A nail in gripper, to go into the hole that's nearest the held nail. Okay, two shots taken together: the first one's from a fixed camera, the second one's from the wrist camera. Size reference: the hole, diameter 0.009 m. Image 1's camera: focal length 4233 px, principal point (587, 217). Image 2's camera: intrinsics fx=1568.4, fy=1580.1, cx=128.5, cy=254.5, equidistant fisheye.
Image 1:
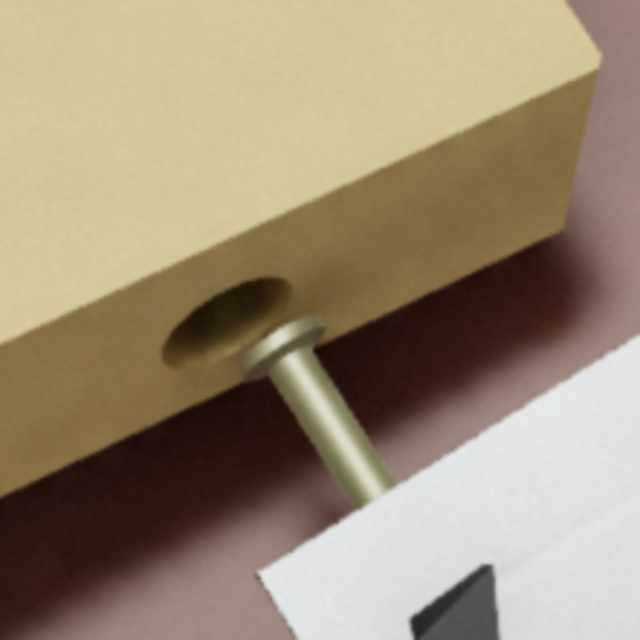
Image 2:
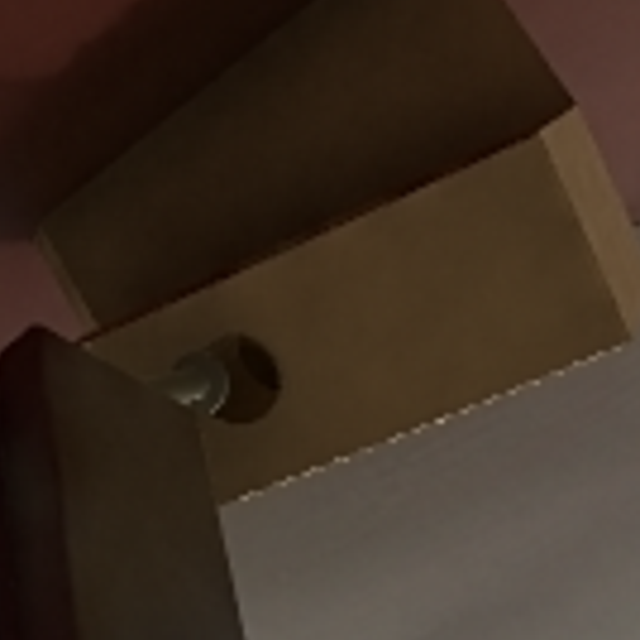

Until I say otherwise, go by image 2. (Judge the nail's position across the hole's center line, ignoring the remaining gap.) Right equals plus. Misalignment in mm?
-3 mm
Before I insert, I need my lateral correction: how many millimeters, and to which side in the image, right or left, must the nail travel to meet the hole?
3 mm, right
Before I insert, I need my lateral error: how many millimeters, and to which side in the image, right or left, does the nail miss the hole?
3 mm, left
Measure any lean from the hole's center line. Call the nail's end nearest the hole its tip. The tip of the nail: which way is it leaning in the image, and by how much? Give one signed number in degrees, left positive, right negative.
-8°
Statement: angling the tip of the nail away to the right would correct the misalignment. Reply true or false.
false
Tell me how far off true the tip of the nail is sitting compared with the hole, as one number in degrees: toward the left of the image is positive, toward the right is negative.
-8°
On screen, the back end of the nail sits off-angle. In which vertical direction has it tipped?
Up
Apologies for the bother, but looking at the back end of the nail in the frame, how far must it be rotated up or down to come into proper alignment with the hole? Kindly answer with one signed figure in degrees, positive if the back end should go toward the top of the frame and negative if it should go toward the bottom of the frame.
-7°
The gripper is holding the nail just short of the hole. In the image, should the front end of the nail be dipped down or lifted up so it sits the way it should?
up
